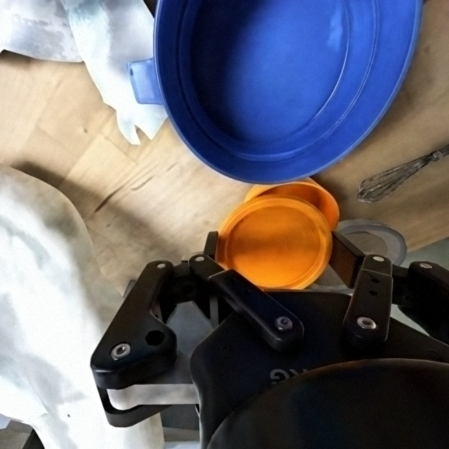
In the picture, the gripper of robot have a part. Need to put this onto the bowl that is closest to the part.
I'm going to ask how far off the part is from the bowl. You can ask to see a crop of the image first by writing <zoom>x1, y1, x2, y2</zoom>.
<zoom>170, 100, 400, 330</zoom>
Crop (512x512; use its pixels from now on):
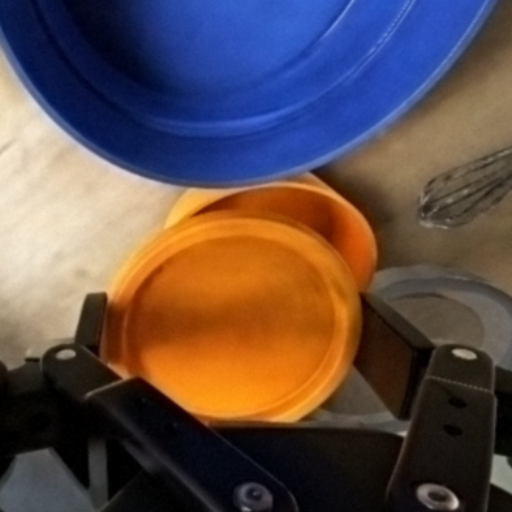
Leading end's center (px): (228, 329)
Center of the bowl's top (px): (260, 278)
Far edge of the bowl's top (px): (274, 351)
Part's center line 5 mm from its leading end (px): (231, 337)
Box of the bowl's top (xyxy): [151, 182, 376, 352]
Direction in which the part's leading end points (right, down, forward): [0.03, -0.39, 0.92]
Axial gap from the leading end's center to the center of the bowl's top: 23.2 mm
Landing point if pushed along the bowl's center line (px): (220, 283)

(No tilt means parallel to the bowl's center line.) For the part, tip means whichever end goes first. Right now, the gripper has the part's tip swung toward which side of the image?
Left

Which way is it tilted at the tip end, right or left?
left

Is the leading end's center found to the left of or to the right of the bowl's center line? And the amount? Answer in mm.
Left, 13.7 mm

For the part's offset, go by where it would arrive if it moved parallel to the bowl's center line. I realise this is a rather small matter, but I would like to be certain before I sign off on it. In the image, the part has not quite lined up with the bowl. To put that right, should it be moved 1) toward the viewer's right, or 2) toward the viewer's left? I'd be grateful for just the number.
1

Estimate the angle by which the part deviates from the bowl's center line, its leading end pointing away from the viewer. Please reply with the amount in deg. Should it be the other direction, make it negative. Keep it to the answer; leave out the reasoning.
15

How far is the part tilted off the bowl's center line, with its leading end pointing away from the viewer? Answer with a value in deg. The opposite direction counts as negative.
15
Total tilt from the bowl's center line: 16°
